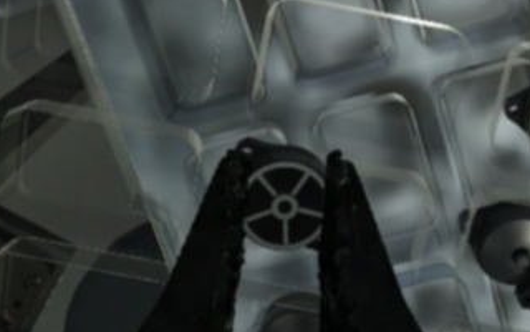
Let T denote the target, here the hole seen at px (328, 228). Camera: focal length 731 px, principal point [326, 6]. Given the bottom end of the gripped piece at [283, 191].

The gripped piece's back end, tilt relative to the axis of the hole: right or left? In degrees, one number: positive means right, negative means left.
6
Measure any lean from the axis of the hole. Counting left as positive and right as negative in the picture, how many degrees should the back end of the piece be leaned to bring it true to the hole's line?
6°
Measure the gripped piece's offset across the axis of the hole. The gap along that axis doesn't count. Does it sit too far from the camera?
No.
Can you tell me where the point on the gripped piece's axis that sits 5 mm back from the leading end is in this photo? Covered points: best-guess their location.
[284, 203]
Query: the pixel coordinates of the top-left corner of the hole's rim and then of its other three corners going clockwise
[239, 150], [441, 189], [413, 303], [218, 266]
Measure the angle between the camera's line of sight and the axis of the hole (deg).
29 degrees
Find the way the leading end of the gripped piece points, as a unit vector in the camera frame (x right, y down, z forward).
[-0.08, -0.18, 0.98]
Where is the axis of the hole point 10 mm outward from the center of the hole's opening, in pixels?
[327, 254]
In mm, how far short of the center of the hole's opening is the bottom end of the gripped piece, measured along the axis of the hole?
8.7 mm
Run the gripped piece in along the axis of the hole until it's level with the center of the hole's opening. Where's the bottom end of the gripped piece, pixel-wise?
[287, 172]
